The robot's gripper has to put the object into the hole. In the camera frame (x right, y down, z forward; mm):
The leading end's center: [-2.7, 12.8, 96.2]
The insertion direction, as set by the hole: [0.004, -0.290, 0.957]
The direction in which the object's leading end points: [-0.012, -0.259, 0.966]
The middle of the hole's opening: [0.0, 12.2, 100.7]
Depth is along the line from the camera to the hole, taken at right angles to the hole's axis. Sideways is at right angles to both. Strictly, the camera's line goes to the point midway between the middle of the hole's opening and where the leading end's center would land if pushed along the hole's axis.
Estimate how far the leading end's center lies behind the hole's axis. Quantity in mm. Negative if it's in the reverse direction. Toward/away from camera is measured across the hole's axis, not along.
-0.6
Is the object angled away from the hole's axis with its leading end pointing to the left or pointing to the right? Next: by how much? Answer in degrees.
left, 1°
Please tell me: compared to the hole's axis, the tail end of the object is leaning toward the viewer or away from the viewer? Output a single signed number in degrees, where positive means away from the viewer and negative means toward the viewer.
-2
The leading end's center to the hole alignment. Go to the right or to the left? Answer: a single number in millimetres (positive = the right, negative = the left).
2.8
